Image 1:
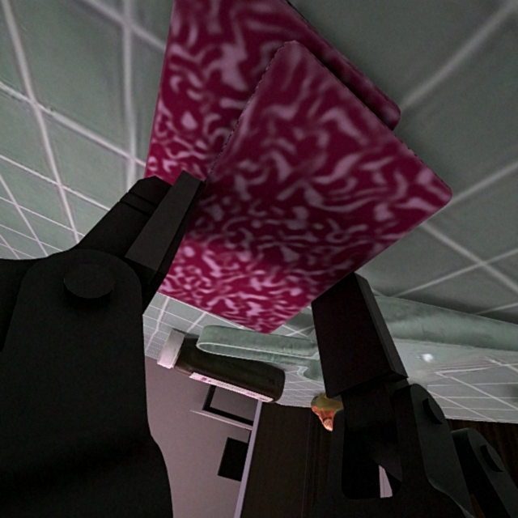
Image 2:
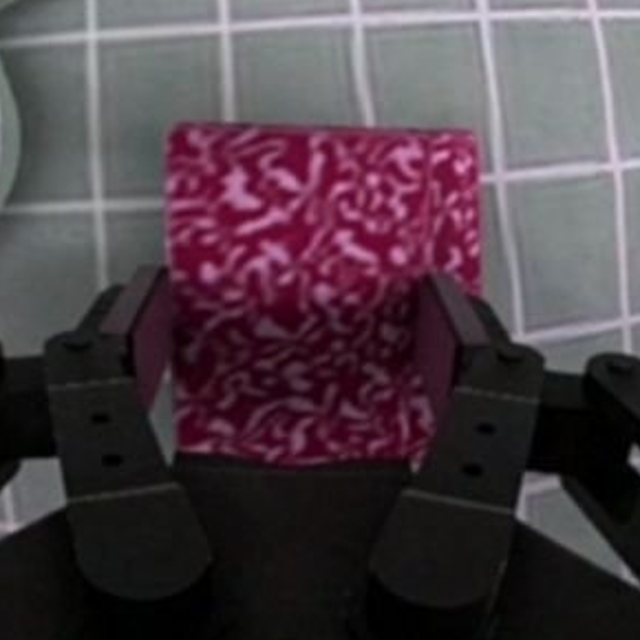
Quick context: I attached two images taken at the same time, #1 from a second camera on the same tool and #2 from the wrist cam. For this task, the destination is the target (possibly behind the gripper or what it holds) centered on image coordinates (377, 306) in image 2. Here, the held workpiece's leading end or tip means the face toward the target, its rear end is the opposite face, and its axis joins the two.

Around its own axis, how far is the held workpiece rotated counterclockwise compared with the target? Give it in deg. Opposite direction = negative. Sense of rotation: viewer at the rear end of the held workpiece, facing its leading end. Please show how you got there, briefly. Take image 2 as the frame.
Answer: Across its leading end, its midline runs from (170, 311) to (419, 318)
Matched to the target, that would run from (170, 314) to (419, 316)
So it's rolled about 1° clockwise
=> -1
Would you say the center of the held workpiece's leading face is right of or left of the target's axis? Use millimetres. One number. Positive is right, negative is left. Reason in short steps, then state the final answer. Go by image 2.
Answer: Leading end at (295, 317), target at (377, 306)
Gap along the axis ≈ 17.9 mm
Pushed straight on, it lands at (290, 307)
Its miss has a component of 86.9 px left
Scale that way ≈ 3.9 px/mm
Offset = 86.9 / 3.9 = 22.3 mm
=> -22.3
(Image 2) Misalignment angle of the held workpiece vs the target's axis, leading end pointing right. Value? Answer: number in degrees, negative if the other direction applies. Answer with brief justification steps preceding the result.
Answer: Leading end at (295, 317)
10 mm back along its center line: (294, 336)
If it were straight, that would be at (298, 323)
The difference has a component of 3.4 px left
At about 4.69 px/mm, that's 3.4 / 4.69 = 0.7 mm
Its rear end leans asin(0.7 / 10) = 4° that way, so its leading end points right
=> 4
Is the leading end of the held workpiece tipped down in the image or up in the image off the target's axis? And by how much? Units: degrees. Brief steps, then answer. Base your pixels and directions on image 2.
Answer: Leading end at (295, 317)
10 mm back along its center line: (294, 336)
If it were straight, that would be at (298, 323)
The difference has a component of 12.7 px down in the image
At about 4.56 px/mm, that's 12.7 / 4.56 = 2.8 mm
Its rear end leans asin(2.8 / 10) = 16° that way, so its leading end points up in the image
=> up, 16°
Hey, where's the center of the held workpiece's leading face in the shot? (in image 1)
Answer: (271, 246)
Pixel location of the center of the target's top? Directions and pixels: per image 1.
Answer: (231, 176)
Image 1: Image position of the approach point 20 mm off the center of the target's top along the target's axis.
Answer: (210, 215)
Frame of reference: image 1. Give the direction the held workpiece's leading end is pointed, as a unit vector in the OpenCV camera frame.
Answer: [0.04, -0.67, 0.74]
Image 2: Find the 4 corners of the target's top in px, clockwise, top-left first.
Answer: (265, 134), (479, 135), (478, 458), (266, 472)
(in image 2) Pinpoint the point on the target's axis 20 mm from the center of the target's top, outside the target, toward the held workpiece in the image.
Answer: (393, 317)
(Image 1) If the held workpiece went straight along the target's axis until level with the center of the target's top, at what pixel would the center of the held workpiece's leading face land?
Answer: (282, 210)
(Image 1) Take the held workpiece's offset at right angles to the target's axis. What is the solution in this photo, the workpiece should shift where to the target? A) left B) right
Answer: A
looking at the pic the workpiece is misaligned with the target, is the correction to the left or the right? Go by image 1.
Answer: to the left
